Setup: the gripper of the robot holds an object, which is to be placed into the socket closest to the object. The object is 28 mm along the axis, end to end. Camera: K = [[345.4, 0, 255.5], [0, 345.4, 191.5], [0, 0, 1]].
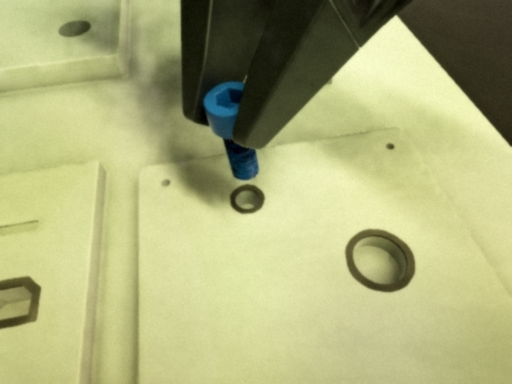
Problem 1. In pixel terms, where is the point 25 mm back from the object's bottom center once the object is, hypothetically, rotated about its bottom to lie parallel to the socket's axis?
[241, 107]

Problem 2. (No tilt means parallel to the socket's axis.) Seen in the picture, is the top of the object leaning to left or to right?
left

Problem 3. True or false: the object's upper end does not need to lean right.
false

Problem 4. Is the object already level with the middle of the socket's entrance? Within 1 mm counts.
no

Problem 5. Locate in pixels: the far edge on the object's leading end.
[245, 160]

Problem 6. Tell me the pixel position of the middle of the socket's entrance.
[247, 198]

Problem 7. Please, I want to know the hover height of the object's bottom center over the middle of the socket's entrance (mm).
20.6 mm

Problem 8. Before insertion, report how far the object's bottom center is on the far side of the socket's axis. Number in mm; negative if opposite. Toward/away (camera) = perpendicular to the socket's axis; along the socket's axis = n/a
-3.8

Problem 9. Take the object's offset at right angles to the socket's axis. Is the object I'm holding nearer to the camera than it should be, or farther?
It's nearer than it should be.

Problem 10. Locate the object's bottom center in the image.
[245, 170]

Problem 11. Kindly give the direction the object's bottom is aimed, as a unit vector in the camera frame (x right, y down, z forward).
[0.12, 0.58, 0.80]

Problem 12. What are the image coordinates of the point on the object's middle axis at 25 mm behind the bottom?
[231, 107]
